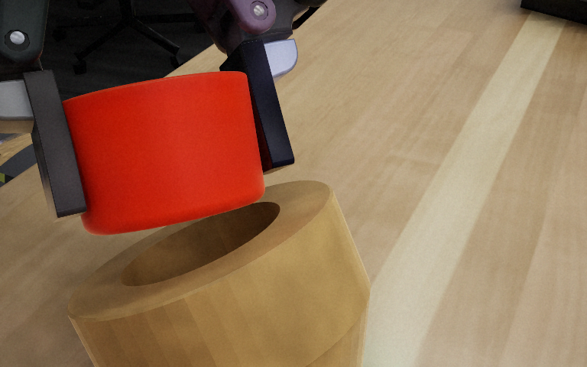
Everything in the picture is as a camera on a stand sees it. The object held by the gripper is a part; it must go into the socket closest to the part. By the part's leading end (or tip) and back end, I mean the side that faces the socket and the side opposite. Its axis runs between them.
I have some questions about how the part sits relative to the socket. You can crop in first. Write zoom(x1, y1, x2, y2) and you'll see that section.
zoom(0, 17, 350, 367)
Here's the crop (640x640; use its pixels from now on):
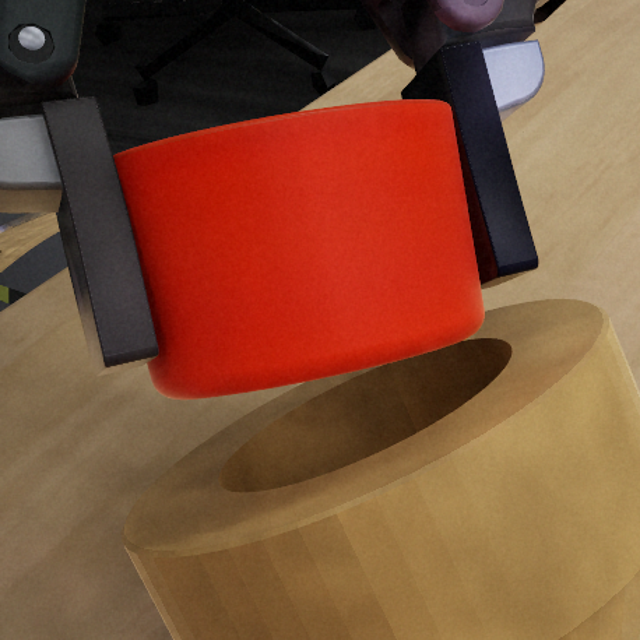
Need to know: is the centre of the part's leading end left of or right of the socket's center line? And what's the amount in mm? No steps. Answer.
Left, 2.7 mm
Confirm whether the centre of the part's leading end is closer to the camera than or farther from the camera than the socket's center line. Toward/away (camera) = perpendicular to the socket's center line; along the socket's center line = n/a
Closer
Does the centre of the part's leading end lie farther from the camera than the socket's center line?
No
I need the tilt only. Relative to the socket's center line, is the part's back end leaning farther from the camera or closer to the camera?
Farther
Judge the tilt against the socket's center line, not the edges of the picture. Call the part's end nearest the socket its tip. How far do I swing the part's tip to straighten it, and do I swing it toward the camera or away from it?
7°, away from the camera
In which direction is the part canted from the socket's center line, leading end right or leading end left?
Left
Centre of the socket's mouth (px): (366,409)
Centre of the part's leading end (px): (326,364)
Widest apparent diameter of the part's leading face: 331 px
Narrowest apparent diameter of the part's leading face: 27 px
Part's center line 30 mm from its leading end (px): (285,171)
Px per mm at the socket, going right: 6.1
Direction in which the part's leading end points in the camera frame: [0.19, 0.98, 0.07]
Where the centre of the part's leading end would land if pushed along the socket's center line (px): (360,436)
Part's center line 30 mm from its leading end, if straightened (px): (242,183)
